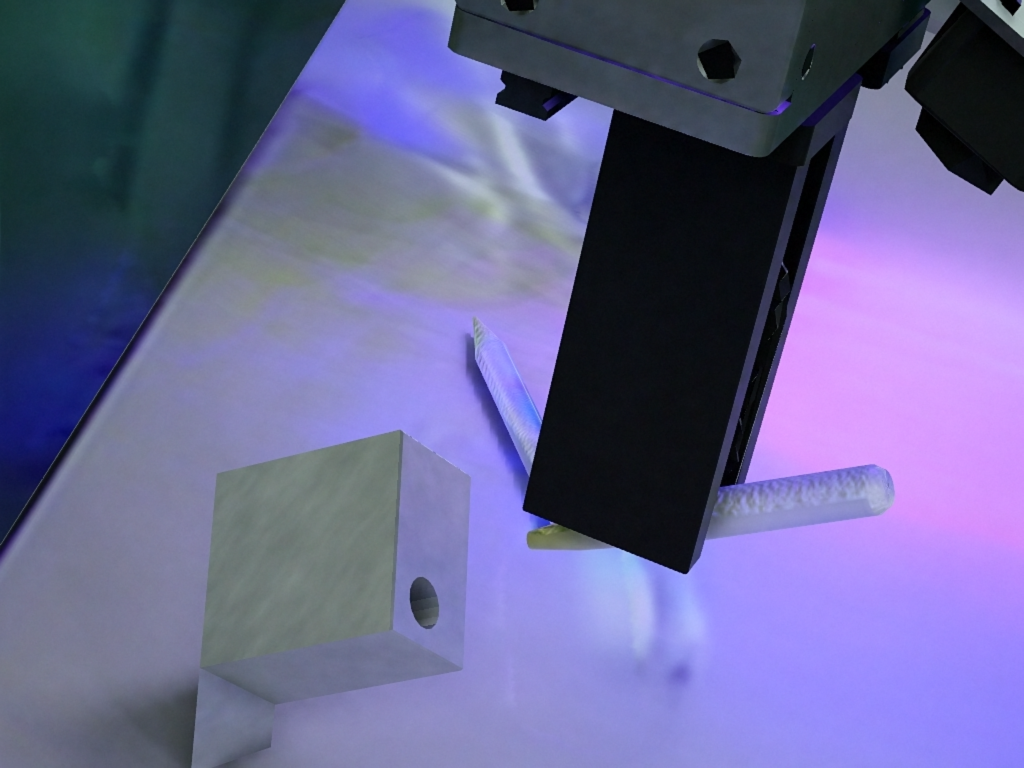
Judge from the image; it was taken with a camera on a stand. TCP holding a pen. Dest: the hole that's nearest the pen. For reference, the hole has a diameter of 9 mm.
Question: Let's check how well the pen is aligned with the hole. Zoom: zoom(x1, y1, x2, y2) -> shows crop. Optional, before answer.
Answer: zoom(330, 460, 600, 730)
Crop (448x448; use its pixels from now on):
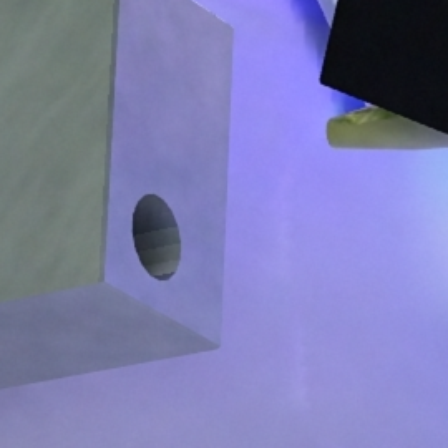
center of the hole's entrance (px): [156, 237]
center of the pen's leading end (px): [329, 134]
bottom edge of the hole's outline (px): [165, 280]
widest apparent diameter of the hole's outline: 88 px
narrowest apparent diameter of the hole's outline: 46 px
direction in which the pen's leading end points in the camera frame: [-0.88, 0.15, 0.46]
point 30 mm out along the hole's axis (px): [407, 187]
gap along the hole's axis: 24.0 mm
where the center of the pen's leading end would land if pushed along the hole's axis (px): [130, 176]
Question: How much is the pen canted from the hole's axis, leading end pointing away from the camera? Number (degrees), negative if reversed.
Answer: -2.1
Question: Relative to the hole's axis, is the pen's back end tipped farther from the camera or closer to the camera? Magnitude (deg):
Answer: farther, 2.1°
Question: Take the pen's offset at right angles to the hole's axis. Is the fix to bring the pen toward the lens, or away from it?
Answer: Away from the lens, 2.7 mm.
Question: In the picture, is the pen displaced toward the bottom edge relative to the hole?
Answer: No
